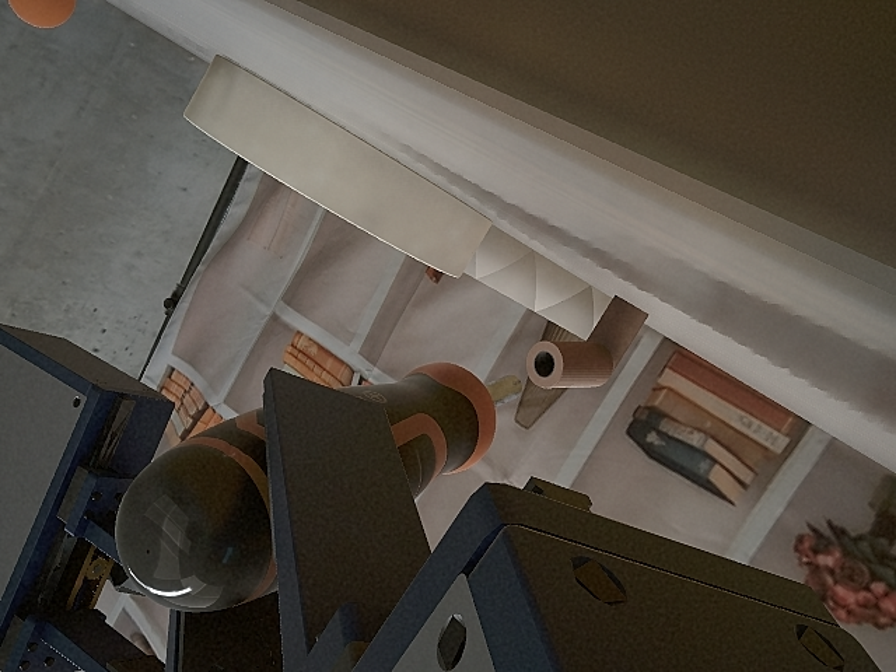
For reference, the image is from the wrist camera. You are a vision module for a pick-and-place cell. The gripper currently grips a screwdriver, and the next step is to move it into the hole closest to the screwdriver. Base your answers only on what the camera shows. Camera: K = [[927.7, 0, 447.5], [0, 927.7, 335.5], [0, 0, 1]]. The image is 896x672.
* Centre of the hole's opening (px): (544, 364)
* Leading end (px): (511, 386)
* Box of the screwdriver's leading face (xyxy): [499, 374, 522, 398]
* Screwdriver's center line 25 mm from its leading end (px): (481, 400)
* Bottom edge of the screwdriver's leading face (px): (511, 398)
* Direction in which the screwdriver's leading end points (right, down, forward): [0.44, -0.12, 0.89]
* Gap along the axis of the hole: 21 mm
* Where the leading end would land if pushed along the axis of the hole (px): (549, 385)

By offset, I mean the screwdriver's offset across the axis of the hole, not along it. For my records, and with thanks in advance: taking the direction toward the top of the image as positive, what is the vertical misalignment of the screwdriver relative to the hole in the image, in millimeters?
-8 mm

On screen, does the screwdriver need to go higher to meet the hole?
Yes

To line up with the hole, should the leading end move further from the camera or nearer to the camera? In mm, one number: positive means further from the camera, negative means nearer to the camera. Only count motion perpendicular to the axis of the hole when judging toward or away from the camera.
+2

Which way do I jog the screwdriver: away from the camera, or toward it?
away

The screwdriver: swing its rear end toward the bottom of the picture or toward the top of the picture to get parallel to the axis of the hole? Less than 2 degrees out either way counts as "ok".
Up

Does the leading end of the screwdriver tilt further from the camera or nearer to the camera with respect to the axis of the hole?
Further
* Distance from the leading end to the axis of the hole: 8 mm
